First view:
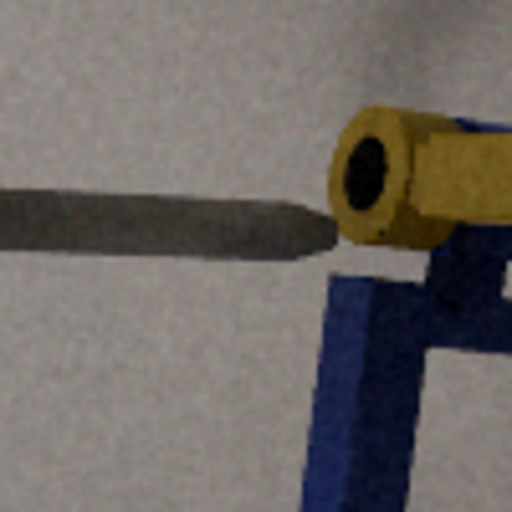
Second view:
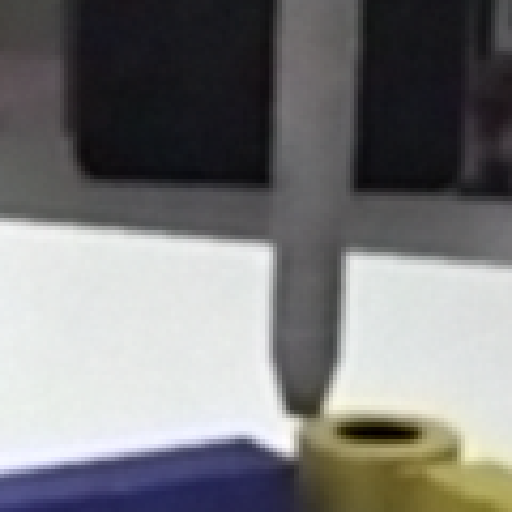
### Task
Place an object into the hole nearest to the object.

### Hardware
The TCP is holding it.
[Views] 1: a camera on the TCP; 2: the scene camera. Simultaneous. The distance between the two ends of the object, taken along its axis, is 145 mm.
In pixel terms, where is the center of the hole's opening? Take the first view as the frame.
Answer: (365, 174)

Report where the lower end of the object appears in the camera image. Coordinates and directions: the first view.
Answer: (329, 233)

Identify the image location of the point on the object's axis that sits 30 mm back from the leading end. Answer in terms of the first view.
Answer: (77, 222)

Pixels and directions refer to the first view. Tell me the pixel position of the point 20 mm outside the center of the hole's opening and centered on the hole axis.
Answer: (192, 151)

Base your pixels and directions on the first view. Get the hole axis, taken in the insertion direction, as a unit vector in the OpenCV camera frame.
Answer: [0.92, 0.05, 0.40]

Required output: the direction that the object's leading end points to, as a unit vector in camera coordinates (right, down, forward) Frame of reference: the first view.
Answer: [0.88, -0.03, 0.47]

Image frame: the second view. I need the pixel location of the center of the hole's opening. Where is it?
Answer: (378, 432)

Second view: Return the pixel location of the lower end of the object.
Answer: (303, 412)

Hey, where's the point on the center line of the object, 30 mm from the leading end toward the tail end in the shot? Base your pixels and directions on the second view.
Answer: (317, 51)

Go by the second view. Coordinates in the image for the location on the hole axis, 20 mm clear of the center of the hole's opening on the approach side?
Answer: (390, 194)

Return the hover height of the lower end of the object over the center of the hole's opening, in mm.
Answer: 1.9 mm

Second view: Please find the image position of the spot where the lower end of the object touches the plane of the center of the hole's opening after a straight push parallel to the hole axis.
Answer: (302, 434)

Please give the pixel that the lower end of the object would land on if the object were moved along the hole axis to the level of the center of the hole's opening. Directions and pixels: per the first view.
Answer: (345, 235)

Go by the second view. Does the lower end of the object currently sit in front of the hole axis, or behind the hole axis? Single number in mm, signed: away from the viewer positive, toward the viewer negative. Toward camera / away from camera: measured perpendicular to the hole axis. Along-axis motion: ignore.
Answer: -1.9

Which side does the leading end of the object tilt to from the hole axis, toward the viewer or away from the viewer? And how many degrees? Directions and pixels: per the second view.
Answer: away, 6°
